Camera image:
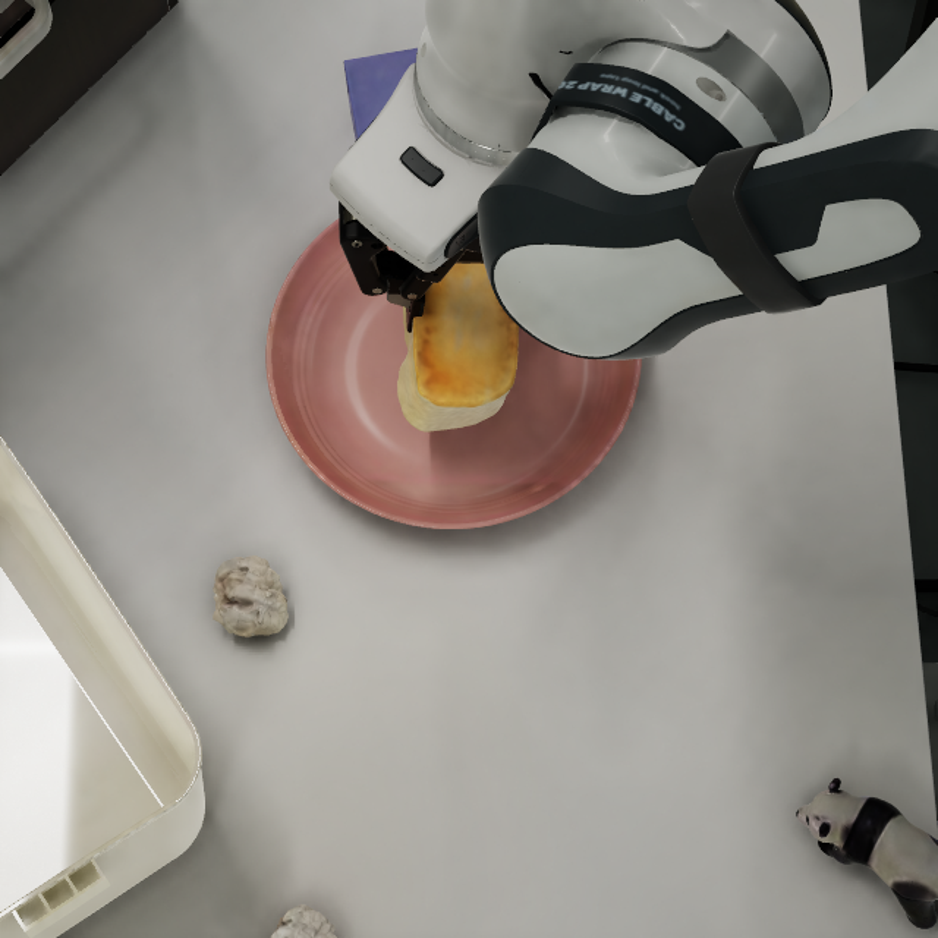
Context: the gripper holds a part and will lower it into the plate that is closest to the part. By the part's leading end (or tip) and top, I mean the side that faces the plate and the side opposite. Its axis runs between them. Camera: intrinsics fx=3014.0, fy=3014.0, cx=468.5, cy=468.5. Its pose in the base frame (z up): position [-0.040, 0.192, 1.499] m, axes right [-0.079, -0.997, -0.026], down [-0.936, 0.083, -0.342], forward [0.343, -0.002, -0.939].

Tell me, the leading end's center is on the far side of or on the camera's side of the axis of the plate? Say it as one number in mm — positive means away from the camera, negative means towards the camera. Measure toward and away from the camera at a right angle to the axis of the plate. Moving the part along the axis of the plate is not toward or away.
+1.0
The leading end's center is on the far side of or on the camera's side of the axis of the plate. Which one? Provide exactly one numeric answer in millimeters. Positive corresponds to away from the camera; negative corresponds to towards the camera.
+1.0
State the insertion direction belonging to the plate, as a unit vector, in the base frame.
[0.00, 0.00, -1.00]
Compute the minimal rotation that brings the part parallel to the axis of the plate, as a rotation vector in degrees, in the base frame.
[-10, 0, 0]
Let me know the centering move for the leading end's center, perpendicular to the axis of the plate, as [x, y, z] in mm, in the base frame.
[-1.0, 0.3, 0.0]
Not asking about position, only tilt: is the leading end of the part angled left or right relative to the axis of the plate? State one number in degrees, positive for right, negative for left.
-9.7
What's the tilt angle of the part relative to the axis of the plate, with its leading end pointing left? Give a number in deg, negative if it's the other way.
+9.7
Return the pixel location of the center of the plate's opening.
(453, 350)
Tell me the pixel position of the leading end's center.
(452, 336)
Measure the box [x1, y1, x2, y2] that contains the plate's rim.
[270, 184, 636, 522]
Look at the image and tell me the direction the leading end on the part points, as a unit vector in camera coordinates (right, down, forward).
[-0.14, 0.35, 0.93]
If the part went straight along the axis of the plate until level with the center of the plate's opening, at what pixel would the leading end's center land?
(453, 348)
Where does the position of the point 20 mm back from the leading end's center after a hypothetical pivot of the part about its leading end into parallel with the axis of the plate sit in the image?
(451, 321)
